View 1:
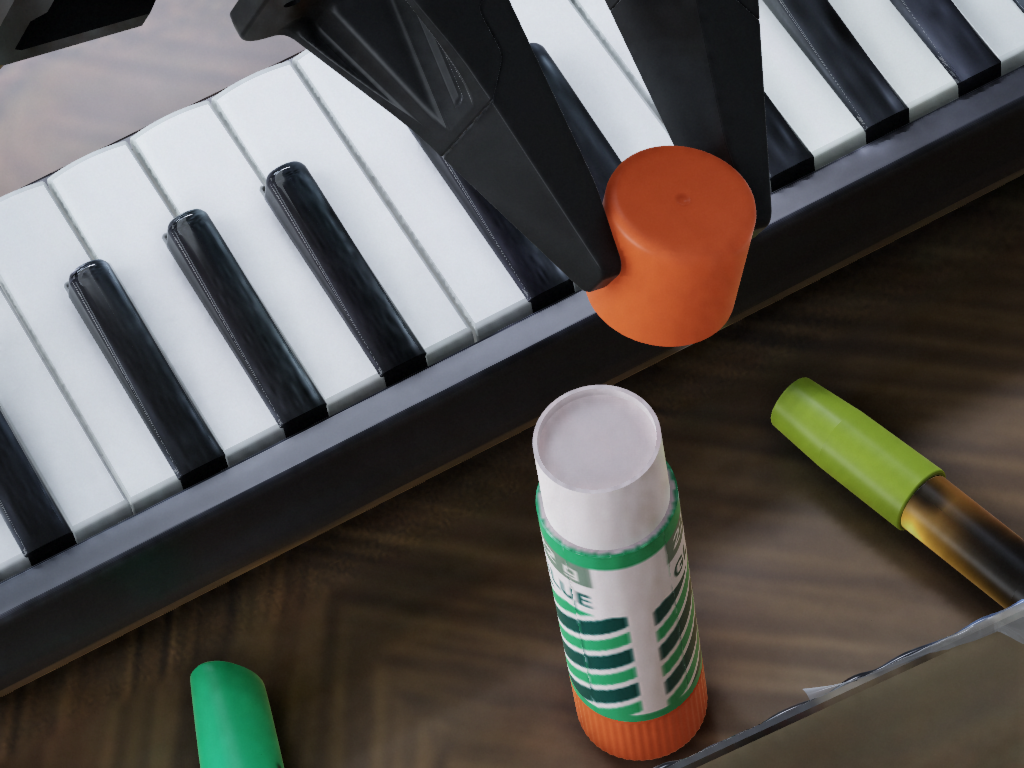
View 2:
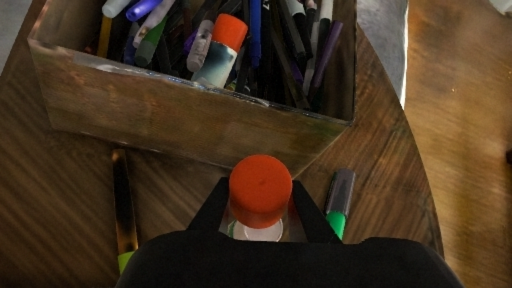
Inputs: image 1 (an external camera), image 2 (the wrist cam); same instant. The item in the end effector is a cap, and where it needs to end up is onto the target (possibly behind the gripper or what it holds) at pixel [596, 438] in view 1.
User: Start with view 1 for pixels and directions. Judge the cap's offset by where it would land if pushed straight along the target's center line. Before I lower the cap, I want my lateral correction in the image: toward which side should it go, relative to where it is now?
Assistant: The left.
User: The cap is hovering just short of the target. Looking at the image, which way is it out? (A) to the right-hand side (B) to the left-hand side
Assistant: A
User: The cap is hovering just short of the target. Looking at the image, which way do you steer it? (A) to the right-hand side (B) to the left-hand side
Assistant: B
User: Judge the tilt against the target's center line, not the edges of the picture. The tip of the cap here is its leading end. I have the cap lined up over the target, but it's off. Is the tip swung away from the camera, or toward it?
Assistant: Toward the camera.
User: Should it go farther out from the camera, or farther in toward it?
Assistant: Farther in toward the camera, 3.8 mm.
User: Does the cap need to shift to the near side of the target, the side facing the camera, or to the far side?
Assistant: near
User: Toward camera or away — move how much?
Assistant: 3.8 mm toward the camera.
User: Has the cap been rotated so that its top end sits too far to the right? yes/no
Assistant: yes
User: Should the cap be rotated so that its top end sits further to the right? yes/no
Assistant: no
